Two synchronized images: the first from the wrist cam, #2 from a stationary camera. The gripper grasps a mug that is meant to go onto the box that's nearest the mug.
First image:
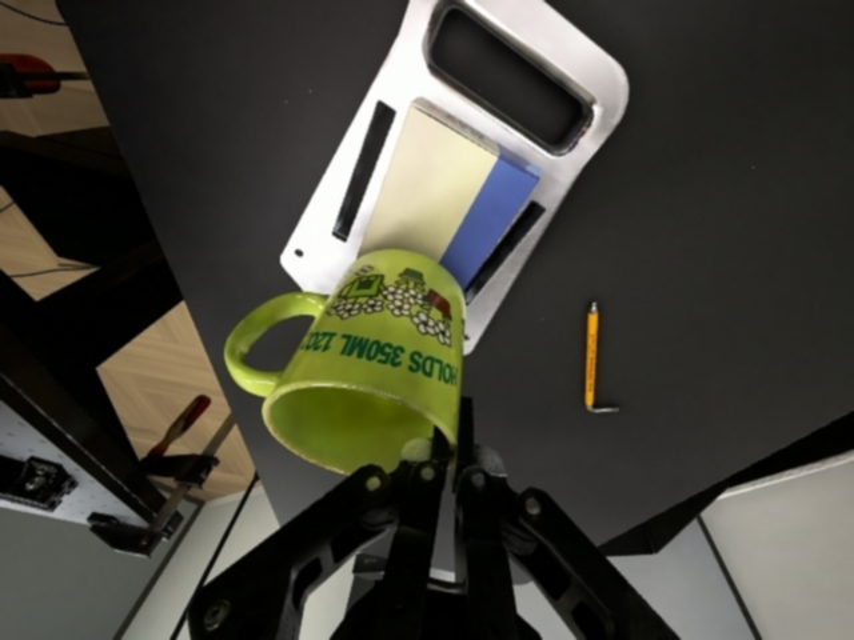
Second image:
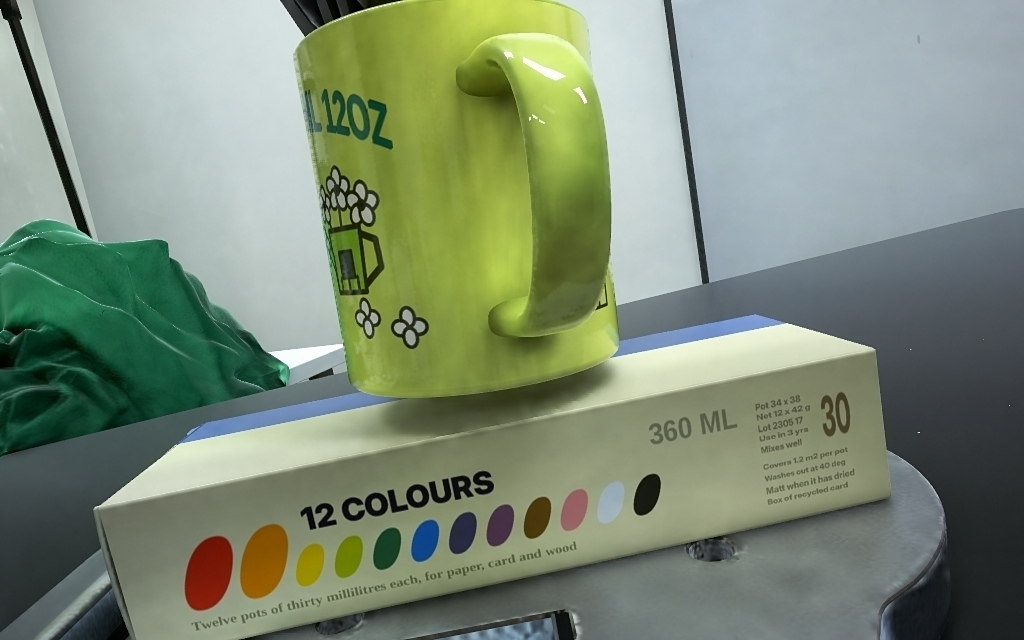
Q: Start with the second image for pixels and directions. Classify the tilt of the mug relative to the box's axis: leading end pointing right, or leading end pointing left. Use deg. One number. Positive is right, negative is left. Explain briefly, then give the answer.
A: Leading end at [486, 363]
50 mm back along its center line: [464, 203]
If it were straight, that would be at [455, 204]
The difference has a component of 8.6 px right
At about 3.29 px/mm, that's 8.6 / 3.29 = 2.6 mm
Its back end leans asin(2.6 / 50) = 3° that way, so its leading end points left
Final answer: -3

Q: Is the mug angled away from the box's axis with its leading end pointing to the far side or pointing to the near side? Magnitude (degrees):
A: near side, 1°

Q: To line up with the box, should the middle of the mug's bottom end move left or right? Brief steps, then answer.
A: Leading end at [486, 363], box at [489, 391]
Gap along the axis ≈ 8.3 mm
Pushed straight on, it lands at [490, 388]
Its miss has a component of 2.1 px right
Scale that way ≈ 3.19 px/mm
Offset = 2.1 / 3.19 = 0.7 mm
Final answer: left
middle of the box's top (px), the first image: [400, 294]
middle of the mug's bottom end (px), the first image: [402, 304]
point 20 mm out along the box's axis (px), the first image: [394, 312]
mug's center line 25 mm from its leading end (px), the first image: [394, 330]
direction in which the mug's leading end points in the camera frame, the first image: [0.14, -0.67, 0.73]
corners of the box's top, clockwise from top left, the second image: [85, 510], [197, 423], [755, 313], [879, 347]
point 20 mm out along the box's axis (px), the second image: [477, 329]
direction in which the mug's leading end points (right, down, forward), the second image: [0.13, 0.98, 0.13]
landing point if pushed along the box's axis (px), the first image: [404, 297]

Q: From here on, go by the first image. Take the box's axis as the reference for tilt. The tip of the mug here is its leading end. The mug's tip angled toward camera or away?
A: toward

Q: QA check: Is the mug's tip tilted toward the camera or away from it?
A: The tip is tilted 3° toward the camera.
